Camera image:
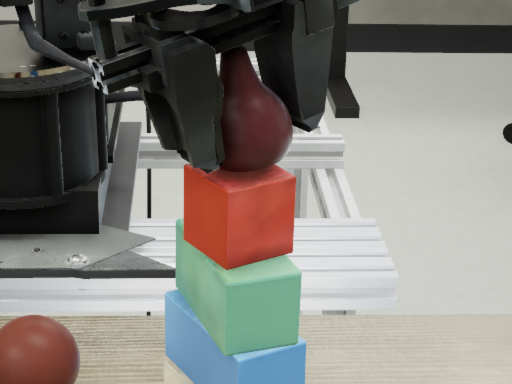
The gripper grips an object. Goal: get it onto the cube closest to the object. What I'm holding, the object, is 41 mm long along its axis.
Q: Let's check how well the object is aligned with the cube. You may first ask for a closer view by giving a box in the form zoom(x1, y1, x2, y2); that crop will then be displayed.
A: zoom(130, 30, 340, 240)
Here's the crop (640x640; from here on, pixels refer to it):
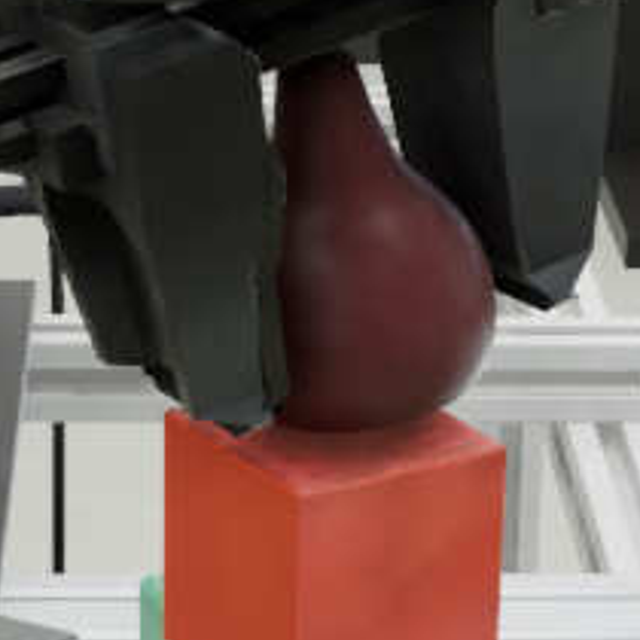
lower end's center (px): (362, 379)
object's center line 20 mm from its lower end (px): (339, 220)
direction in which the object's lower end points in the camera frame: [0.13, 0.88, 0.46]
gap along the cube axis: 5 mm
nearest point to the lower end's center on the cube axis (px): (336, 384)
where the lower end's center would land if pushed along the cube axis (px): (361, 421)
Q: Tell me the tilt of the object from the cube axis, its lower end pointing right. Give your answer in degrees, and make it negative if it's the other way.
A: 9
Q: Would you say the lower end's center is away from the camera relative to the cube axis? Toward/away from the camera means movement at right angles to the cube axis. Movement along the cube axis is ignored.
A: yes
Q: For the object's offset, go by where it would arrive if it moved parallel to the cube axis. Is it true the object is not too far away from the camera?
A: No
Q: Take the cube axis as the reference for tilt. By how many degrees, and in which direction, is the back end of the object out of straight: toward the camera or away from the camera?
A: 6°, toward the camera
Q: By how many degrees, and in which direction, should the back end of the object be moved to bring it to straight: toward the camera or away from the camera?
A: 6°, away from the camera
